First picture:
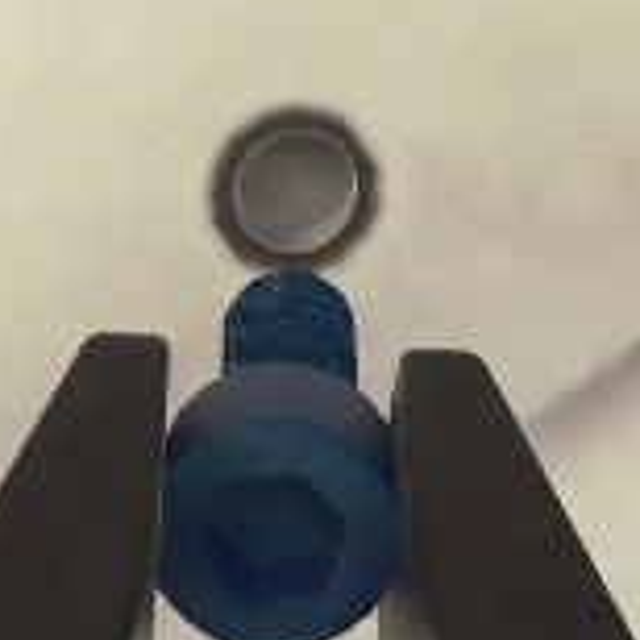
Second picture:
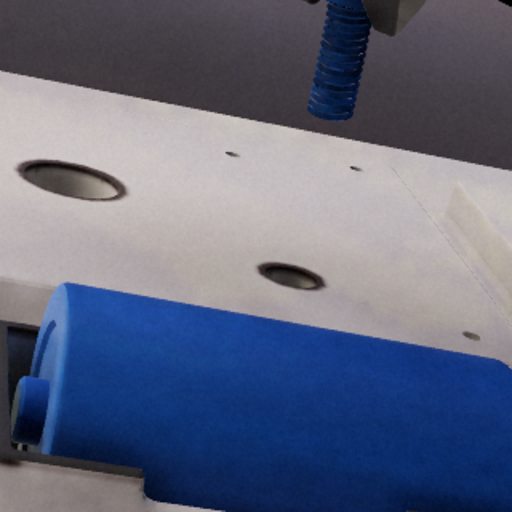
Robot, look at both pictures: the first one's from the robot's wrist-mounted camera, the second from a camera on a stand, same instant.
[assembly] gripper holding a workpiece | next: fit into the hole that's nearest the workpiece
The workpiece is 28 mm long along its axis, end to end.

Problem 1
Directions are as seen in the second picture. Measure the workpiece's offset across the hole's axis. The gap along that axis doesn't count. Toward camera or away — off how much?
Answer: 2.6 mm toward the camera.
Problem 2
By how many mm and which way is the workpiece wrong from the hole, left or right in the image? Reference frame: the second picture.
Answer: 1.2 mm left
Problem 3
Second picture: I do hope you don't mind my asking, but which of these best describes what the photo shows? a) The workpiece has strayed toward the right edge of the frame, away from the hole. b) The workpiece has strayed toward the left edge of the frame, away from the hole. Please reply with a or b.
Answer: b
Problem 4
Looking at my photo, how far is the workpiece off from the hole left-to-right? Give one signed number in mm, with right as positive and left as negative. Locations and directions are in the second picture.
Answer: -1.2 mm
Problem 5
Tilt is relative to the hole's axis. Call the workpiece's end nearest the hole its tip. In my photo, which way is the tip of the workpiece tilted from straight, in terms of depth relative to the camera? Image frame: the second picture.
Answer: Away from the camera
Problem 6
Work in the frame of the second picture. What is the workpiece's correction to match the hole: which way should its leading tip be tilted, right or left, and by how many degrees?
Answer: Left, 4 degrees
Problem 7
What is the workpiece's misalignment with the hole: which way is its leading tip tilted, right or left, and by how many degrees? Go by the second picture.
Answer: Right, 4 degrees
